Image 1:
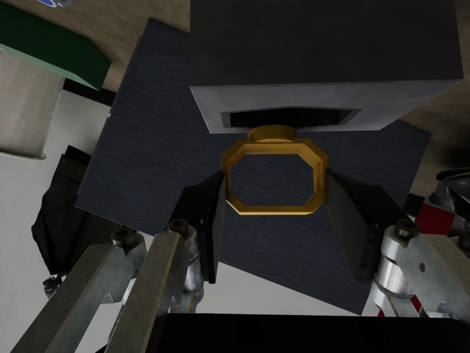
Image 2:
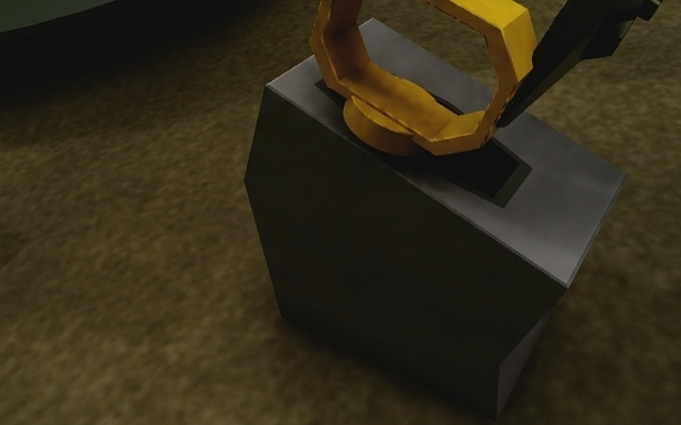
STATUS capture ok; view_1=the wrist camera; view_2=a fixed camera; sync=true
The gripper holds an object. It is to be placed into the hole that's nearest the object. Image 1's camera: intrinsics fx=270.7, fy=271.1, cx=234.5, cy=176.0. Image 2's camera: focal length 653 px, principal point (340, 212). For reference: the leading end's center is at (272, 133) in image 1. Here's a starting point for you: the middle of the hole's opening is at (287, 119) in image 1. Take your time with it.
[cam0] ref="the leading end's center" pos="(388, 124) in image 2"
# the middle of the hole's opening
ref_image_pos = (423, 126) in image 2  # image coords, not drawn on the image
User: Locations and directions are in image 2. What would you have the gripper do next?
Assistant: Tilt the object's rear end 4° toward the camera, pivoting on its leading end. Shift the object 8.5 mm right and 9.5 mm away from the camera. Then guide it straight in.
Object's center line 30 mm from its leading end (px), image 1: (273, 194)
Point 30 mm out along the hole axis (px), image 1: (289, 185)
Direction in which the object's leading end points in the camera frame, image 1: [0.00, -0.98, 0.20]
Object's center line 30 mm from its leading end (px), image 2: (434, 19)
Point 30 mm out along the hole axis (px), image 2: (469, 30)
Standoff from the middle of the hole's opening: 3.2 mm
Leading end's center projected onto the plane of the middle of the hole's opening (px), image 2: (384, 133)
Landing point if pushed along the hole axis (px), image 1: (271, 127)
